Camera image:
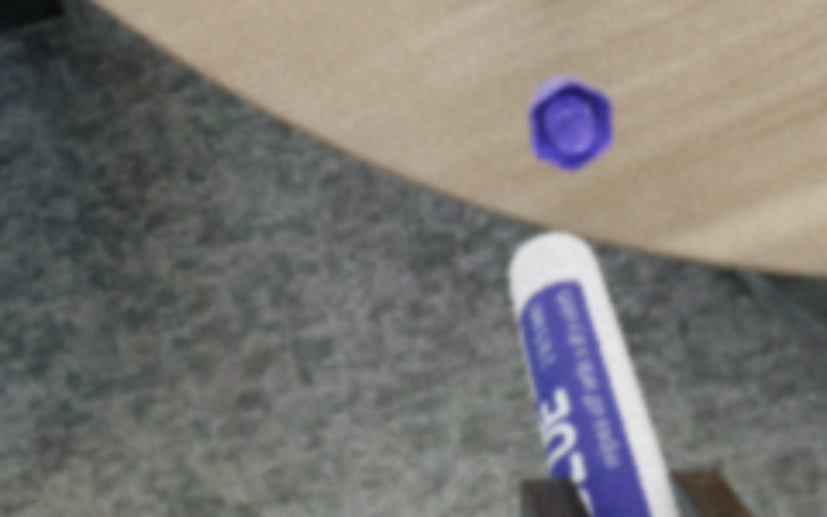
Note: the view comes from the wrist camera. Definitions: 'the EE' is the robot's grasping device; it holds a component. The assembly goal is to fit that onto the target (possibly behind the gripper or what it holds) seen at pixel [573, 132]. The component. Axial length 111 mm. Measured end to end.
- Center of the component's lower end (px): (552, 270)
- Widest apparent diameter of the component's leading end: 88 px
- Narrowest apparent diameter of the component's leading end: 73 px
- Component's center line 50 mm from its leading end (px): (596, 432)
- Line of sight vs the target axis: 13.3°
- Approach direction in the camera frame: [0.05, -0.46, 0.89]
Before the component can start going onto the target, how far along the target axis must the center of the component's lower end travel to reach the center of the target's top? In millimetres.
Hard to tell from nearly end-on: roughly 21 to 48 mm. A side view would settle it.
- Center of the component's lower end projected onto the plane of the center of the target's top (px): (537, 216)
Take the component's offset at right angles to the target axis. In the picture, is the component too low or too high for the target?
It's too low in the picture.
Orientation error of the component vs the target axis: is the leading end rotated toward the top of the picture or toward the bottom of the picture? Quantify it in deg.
Up, 12.9°
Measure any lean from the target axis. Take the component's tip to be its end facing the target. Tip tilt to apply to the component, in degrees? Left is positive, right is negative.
-4.2°
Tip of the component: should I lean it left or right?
Right.
